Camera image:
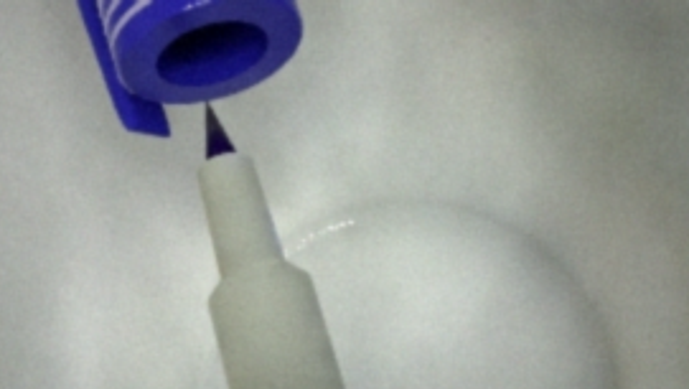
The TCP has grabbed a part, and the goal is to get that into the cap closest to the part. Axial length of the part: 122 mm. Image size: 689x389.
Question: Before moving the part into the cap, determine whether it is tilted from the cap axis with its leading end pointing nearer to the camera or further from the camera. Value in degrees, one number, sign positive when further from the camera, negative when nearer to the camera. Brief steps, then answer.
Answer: If it were straight, the part would be seen about 63° from end-on
It's seen about 57° from end-on
Its back end leans 63 - 57 = 6° nearer to the camera, so its leading end points further from the camera
So: +6

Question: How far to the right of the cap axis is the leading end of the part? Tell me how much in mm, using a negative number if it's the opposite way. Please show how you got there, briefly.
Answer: Leading end at [204, 96], cap at [212, 55]
Gap along the axis ≈ 2.8 mm
Pushed straight in, it lands at [196, 69]
Its miss has a component of 19.4 px to the left
Scale that way ≈ 10.48 px/mm
Offset = 19.4 / 10.48 = 1.9 mm
So: -1.9

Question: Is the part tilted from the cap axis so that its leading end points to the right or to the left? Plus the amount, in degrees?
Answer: right, 1°

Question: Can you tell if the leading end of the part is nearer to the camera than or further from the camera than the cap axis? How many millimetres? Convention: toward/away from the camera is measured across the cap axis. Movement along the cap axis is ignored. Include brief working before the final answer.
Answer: Leading end at [204, 96], cap at [212, 55]
Gap along the axis ≈ 2.8 mm
Pushed straight in, it lands at [196, 69]
Its miss has a component of 9.5 px further from the camera
Scale that way ≈ 5.28 px/mm
Offset = 9.5 / 5.28 = 1.8 mm
So: further, 1.8 mm

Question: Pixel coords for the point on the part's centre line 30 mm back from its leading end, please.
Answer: [285, 382]

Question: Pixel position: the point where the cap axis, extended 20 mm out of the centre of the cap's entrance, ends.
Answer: [273, 251]
